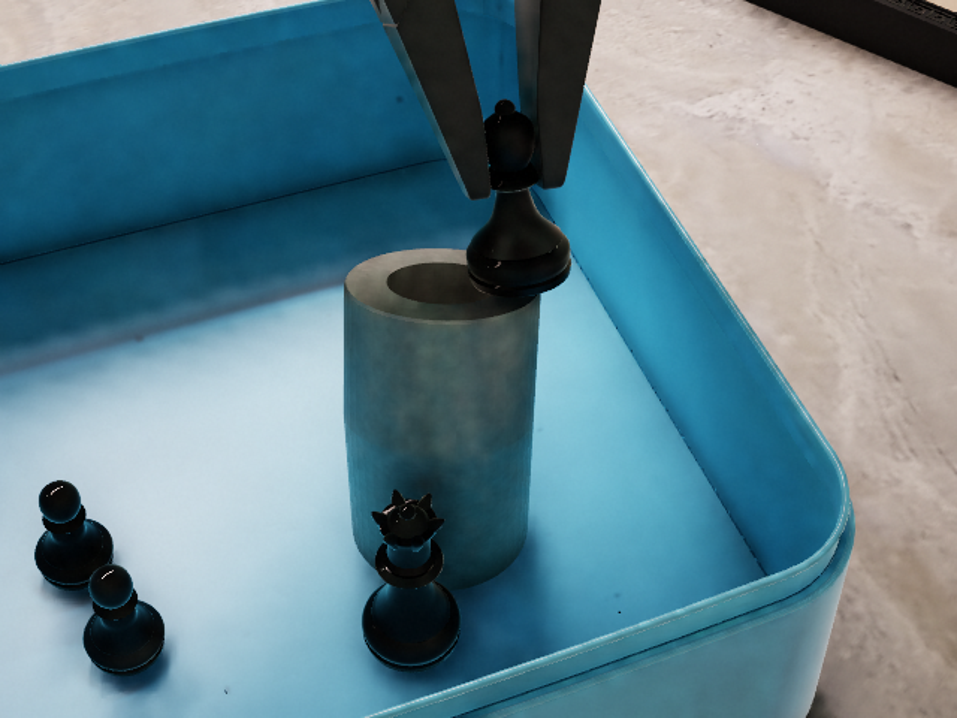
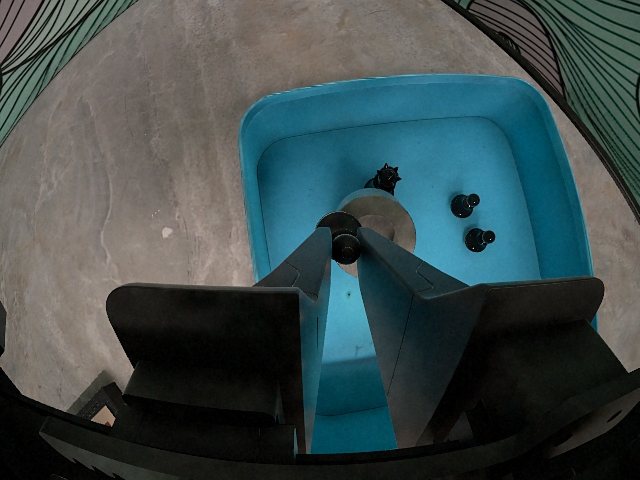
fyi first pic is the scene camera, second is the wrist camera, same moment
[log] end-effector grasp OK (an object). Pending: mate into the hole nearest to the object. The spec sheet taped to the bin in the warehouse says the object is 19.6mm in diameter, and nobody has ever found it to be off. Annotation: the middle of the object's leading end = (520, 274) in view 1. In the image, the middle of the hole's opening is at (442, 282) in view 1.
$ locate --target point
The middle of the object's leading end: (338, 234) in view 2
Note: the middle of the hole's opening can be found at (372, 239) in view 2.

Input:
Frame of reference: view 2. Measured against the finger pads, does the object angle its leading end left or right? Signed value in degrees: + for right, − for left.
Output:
-0.6

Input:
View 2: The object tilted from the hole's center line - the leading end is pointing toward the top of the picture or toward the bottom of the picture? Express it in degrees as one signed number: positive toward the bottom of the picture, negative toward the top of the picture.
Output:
4.4

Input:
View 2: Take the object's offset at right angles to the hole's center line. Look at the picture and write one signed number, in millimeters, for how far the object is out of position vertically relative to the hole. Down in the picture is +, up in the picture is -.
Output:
-2.5 mm

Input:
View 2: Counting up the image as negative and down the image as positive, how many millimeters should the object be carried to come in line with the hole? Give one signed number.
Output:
+2.5 mm

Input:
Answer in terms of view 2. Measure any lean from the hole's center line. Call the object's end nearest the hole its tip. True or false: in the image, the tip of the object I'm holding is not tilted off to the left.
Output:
False

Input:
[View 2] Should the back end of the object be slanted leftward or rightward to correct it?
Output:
It should be slanted leftward.

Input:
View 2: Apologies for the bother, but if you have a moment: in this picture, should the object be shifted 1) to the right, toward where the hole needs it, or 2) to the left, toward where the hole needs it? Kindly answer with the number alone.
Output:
1

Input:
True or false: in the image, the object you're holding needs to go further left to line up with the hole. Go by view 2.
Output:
False

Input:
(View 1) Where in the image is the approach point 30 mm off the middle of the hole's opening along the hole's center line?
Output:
(447, 129)

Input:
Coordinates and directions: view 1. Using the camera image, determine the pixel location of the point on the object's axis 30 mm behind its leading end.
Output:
(506, 126)

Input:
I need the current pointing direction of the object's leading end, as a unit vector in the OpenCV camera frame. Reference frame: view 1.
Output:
[0.10, 0.86, 0.50]

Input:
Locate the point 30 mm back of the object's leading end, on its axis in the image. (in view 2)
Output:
(346, 250)

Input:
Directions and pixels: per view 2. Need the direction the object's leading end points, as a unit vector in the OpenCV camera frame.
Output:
[-0.03, -0.19, 0.98]

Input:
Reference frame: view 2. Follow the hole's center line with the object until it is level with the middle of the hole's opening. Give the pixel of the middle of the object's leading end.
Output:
(338, 232)

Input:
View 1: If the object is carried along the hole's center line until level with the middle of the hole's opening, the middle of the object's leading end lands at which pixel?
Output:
(519, 285)

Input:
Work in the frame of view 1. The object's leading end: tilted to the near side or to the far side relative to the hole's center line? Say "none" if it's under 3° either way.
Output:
far side
